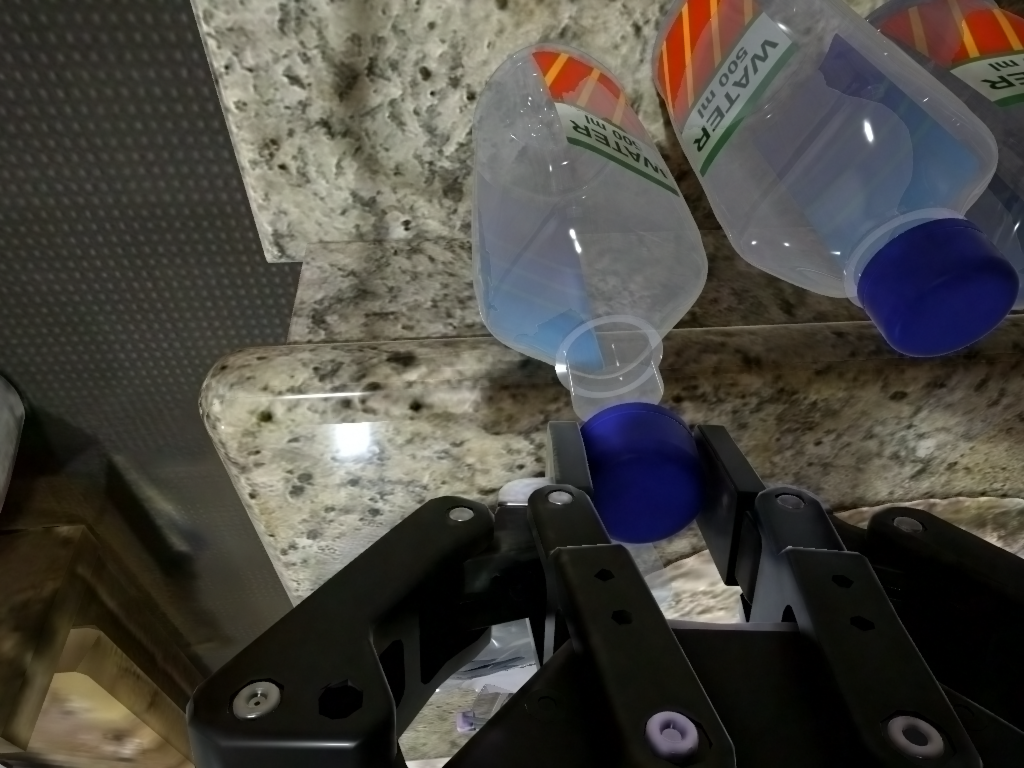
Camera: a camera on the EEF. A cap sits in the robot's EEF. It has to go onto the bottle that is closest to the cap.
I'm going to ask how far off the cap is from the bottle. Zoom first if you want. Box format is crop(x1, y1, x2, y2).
crop(500, 340, 740, 580)
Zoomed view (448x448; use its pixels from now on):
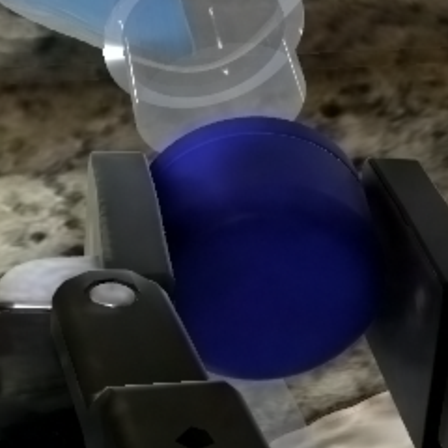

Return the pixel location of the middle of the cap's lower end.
[246, 211]

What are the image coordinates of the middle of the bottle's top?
[219, 105]

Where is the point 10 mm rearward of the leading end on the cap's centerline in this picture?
[256, 257]

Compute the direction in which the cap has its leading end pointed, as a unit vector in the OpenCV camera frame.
[0.02, -0.50, 0.86]

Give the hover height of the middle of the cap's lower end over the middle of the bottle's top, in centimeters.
1.93 cm

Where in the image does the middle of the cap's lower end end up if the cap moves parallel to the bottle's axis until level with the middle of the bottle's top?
[218, 105]

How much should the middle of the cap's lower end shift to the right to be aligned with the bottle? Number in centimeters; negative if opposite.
0.01

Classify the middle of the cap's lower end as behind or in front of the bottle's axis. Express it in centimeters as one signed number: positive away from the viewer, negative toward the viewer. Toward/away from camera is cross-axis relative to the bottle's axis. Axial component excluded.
-0.01

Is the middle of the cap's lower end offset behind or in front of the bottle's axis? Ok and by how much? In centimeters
in front, 0.01 cm

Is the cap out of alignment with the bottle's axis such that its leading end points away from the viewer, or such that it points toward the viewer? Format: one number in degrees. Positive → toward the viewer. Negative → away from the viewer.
-18

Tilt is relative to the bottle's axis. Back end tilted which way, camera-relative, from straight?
Toward the camera.

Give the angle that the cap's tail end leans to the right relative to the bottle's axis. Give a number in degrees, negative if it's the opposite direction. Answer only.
-1

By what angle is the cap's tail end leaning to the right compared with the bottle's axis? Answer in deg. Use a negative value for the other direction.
-1
